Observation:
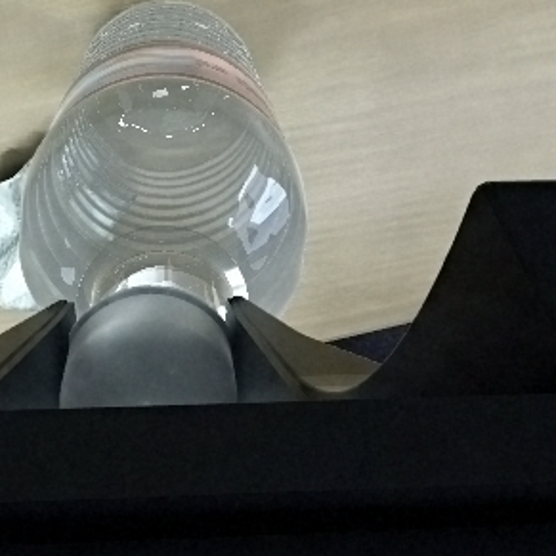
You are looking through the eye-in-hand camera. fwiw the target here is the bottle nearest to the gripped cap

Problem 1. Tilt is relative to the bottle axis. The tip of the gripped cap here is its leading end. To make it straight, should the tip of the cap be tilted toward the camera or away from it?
The tip should be tilted 5° toward the camera.
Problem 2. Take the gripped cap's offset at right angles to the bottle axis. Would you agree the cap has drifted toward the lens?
No
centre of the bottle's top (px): (162, 340)
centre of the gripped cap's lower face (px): (150, 369)
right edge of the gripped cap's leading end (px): (239, 370)
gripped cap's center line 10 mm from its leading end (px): (149, 401)
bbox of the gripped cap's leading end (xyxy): [60, 284, 239, 452]
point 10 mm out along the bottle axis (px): (161, 374)
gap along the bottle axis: 4.7 mm
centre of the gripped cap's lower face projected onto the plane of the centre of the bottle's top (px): (151, 354)
